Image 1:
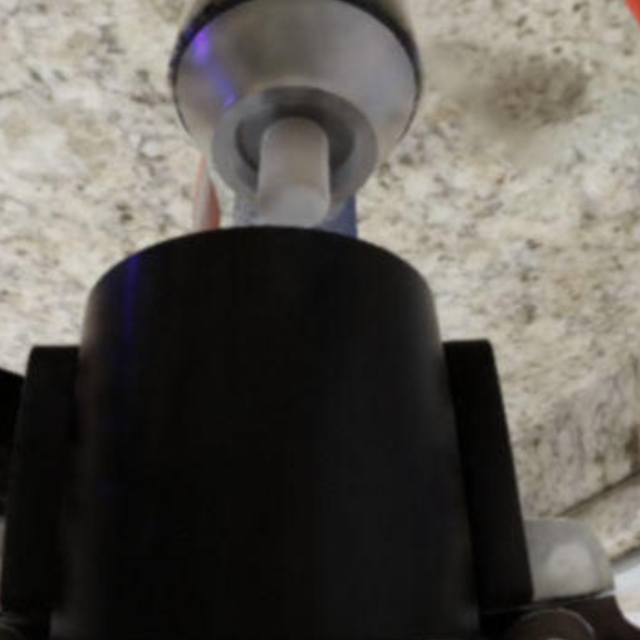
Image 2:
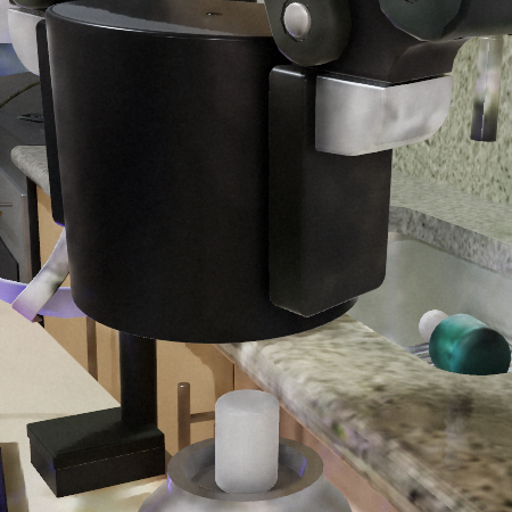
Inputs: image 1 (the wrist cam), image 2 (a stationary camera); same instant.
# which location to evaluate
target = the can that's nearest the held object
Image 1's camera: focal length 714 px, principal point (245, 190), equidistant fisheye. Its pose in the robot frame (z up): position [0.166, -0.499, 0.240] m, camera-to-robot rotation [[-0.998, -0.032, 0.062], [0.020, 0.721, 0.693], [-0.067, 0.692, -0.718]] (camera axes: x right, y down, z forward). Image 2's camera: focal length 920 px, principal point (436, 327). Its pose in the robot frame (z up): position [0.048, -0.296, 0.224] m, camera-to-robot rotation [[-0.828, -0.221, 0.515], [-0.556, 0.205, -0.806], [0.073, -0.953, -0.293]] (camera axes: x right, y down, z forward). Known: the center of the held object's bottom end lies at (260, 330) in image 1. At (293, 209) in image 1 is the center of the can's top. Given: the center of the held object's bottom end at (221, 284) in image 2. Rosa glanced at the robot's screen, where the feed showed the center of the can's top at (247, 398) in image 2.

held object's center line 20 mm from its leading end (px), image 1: (262, 458)
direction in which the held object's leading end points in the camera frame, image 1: [-0.01, -0.76, 0.65]
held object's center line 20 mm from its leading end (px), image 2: (219, 178)
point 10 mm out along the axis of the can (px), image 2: (248, 349)
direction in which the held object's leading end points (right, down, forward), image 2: [-0.08, 0.91, 0.41]
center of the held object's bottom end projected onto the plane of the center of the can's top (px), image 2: (220, 397)
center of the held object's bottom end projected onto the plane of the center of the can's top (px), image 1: (267, 221)

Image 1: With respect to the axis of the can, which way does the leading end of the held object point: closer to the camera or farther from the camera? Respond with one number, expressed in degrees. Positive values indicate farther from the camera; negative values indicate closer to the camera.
-6

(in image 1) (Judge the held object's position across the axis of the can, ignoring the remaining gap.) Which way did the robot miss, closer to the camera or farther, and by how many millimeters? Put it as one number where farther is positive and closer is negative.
+3 mm

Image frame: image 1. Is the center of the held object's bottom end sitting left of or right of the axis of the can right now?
left

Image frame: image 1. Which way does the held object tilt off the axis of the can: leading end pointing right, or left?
left

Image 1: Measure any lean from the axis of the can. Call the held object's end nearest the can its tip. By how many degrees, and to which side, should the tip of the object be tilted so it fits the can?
4° to the right
